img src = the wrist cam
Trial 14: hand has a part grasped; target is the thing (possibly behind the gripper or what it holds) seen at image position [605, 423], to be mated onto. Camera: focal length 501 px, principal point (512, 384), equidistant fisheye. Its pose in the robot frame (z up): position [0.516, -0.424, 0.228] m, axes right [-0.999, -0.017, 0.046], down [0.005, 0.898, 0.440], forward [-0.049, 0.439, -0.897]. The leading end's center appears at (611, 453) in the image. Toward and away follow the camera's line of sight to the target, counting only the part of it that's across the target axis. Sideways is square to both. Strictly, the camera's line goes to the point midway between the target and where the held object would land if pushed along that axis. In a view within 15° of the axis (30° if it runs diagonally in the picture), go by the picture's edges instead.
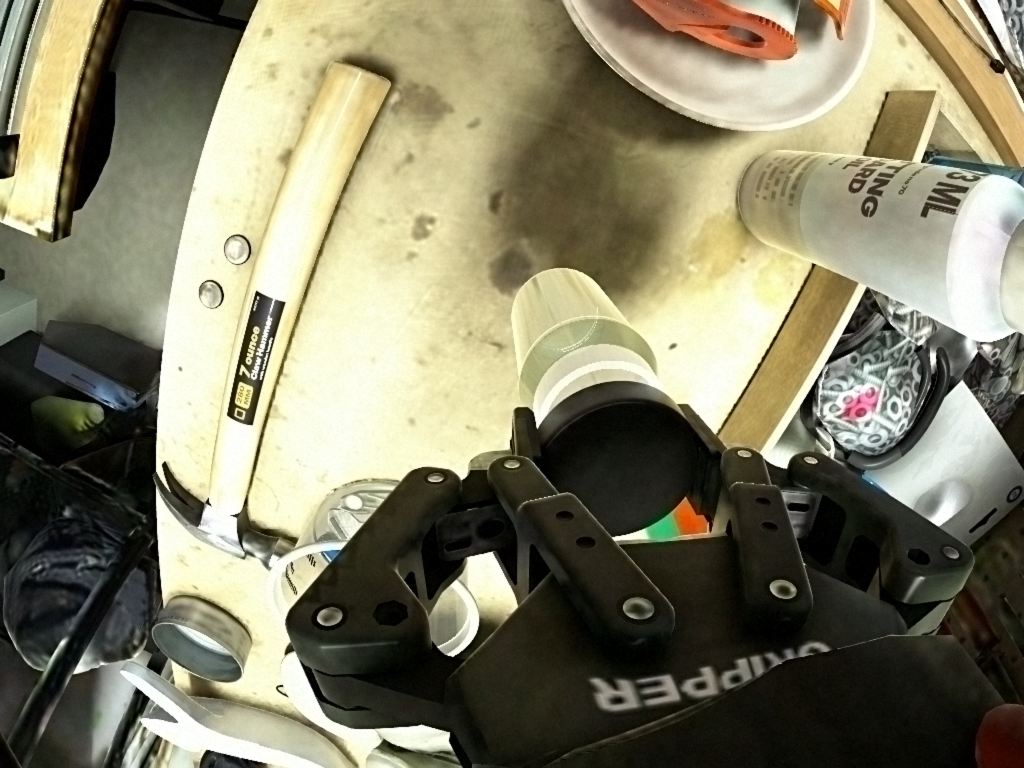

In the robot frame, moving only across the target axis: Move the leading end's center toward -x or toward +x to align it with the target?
+x
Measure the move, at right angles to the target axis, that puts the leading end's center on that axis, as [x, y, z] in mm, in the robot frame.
[2.8, -10.5, 0.0]
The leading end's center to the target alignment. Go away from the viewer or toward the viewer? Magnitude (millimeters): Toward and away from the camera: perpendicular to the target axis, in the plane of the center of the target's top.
toward, 10.7 mm
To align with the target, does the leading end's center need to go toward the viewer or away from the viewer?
toward
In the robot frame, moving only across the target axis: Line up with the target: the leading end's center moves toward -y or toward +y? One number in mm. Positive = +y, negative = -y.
-10.5
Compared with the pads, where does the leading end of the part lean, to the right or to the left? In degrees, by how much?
left, 1.5 degrees
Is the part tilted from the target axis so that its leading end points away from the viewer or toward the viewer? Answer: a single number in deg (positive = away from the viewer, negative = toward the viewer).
-0.5
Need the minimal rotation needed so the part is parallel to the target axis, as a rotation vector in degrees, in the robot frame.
[1, 0, 0]
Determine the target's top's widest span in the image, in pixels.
136 px
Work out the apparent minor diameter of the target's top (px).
114 px
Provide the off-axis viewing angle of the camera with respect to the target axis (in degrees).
33.4 degrees
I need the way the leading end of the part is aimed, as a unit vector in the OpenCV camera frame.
[-0.05, -0.45, 0.89]
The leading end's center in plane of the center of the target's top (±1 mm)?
yes
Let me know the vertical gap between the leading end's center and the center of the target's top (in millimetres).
0.4 mm
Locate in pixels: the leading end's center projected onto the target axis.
(605, 424)
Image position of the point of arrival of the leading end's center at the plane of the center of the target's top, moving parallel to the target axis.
(610, 453)
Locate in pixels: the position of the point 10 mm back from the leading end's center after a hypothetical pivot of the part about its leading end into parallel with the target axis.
(618, 473)
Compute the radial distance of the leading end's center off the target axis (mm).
10.8 mm
